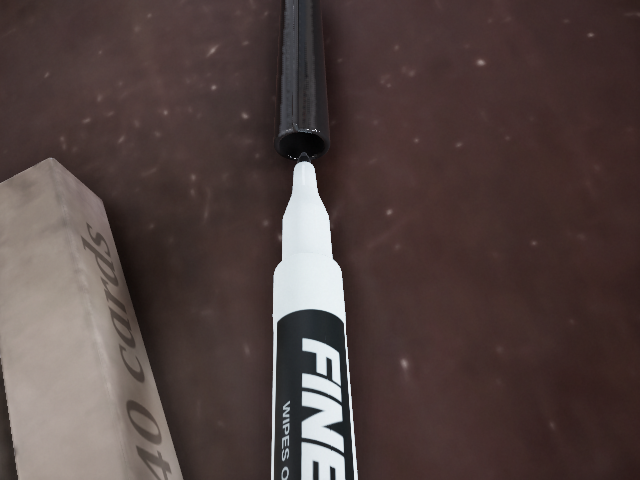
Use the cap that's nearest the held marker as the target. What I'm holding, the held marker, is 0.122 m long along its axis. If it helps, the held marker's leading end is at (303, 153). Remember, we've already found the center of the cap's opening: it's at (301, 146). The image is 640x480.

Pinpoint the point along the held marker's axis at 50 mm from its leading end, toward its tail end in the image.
(311, 363)
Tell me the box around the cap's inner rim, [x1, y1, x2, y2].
[279, 133, 324, 159]
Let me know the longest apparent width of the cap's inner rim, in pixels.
45 px
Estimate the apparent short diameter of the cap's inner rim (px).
26 px
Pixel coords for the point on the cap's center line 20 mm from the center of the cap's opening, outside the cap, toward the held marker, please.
(302, 237)
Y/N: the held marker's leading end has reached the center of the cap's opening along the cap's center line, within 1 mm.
yes
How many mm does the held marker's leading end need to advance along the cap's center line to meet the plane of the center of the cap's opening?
0 mm
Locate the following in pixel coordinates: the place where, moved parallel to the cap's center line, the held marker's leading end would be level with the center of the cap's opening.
(303, 152)
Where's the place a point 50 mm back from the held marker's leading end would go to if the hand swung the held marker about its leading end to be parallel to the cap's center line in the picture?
(306, 406)
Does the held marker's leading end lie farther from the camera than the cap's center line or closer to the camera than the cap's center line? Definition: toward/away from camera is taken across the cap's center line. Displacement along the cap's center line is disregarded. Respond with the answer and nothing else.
farther
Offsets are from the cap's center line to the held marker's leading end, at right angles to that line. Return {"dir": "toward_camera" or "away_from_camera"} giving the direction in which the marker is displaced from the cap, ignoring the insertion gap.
{"dir": "away_from_camera"}
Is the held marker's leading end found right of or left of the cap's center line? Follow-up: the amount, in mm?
0 mm
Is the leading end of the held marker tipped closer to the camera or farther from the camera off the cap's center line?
farther
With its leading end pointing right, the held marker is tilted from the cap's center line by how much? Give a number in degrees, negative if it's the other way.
-0.8
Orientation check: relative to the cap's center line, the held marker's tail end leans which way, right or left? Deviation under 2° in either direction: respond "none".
none
